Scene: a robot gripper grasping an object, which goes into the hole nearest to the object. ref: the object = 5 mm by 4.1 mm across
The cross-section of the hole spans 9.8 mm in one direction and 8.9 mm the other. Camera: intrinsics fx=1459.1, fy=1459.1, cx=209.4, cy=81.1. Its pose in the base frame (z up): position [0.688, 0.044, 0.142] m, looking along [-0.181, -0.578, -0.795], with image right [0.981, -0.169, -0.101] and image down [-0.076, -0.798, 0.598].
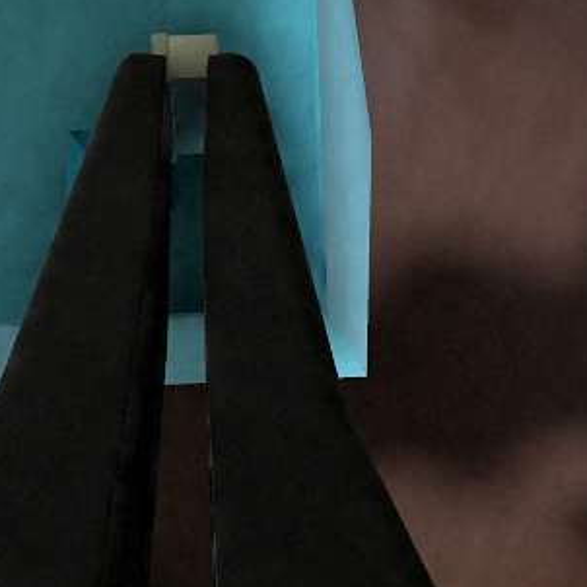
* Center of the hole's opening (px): (120, 175)
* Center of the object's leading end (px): (190, 137)
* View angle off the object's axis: 20°
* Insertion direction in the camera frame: [0.20, 0.35, 0.92]
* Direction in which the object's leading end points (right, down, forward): [0.00, 0.37, 0.93]
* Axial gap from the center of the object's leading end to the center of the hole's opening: 2.4 mm
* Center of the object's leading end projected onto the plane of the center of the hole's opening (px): (195, 146)
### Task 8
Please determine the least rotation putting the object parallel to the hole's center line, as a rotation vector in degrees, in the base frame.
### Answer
[1, -6, 9]
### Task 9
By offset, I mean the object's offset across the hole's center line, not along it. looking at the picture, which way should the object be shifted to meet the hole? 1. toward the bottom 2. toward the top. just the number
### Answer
1
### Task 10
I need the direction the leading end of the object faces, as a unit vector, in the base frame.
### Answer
[-0.19, -0.83, -0.52]
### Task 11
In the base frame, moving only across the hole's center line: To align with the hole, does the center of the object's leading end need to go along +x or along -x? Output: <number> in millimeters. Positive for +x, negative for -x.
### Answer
-6.7
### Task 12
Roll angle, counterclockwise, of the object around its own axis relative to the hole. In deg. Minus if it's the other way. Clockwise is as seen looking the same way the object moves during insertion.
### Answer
+3
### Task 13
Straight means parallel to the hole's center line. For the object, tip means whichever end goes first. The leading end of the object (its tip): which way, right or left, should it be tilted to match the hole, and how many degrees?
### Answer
Right, 11°
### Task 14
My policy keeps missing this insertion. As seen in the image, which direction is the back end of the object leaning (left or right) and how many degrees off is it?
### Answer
Right, 11 degrees
